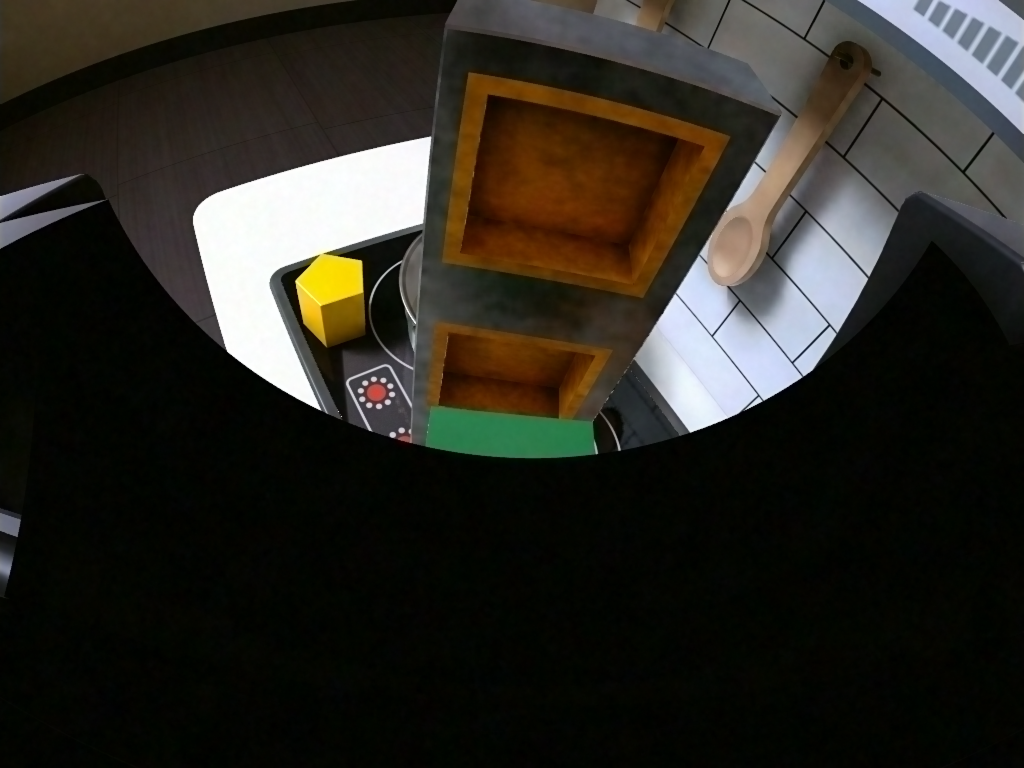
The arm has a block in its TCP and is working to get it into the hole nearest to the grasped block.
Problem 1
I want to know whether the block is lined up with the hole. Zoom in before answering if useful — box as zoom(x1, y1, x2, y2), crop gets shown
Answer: zoom(320, 200, 670, 550)
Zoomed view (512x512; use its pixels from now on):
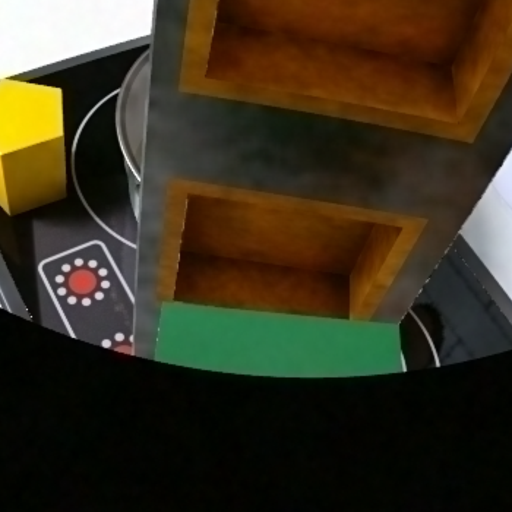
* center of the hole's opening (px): (278, 267)
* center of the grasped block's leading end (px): (269, 371)
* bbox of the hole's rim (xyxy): [173, 193, 403, 325]
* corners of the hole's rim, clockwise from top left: (187, 193), (403, 227), (349, 325), (173, 300)
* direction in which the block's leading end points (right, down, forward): [0.03, -0.79, 0.61]
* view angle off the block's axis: 60°
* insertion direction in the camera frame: [0.06, -0.84, 0.54]
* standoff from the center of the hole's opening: 25.2 mm
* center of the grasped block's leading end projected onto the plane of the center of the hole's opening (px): (277, 253)
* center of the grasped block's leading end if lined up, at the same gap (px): (270, 383)
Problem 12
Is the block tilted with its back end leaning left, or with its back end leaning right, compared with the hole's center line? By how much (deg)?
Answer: right, 1°
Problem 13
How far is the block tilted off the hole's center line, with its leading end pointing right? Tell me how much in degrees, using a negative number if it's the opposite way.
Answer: -1
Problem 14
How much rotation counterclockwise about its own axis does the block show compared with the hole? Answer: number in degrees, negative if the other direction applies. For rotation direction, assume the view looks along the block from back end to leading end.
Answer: 4
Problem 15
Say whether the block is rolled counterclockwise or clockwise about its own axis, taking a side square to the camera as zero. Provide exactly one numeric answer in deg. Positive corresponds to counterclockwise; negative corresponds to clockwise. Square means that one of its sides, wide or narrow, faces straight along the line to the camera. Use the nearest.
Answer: -5
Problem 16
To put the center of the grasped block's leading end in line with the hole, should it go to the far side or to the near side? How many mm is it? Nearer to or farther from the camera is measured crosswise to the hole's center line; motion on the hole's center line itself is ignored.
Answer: far side, 4.9 mm
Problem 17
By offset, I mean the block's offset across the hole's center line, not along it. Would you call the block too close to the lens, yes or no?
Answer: Yes
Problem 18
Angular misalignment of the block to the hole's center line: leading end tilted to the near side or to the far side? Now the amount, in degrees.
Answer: far side, 5°
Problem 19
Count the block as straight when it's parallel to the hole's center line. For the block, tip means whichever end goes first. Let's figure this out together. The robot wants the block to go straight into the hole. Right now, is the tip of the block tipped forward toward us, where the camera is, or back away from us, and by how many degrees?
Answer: Back away from us, 5 degrees.
